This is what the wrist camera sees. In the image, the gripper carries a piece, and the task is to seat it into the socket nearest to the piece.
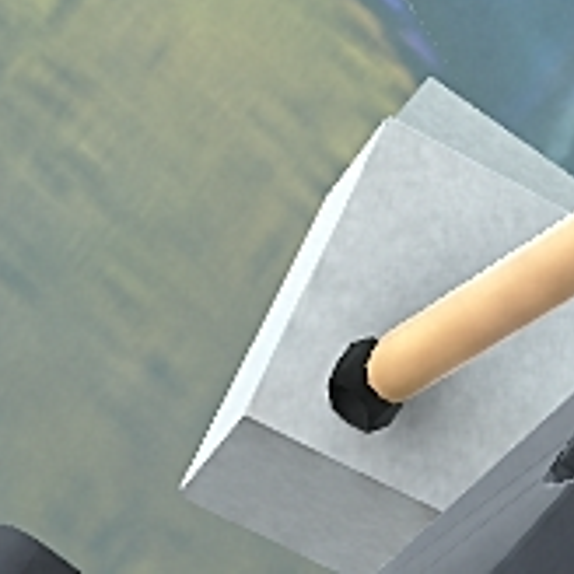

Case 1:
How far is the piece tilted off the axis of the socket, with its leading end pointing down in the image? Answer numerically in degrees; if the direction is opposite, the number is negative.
-1
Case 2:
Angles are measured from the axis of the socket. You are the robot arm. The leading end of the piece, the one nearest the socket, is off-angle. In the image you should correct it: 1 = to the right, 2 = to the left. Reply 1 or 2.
1
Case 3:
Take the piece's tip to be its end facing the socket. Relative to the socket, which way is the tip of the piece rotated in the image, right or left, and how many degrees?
Left, 10 degrees
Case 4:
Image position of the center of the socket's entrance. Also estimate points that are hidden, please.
(369, 384)
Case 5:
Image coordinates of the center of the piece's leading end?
(392, 369)
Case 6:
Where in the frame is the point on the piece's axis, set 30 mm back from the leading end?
(528, 284)
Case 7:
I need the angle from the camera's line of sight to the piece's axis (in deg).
32°
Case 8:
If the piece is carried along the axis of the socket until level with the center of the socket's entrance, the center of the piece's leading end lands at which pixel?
(384, 377)
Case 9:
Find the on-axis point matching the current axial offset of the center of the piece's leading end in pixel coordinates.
(377, 375)
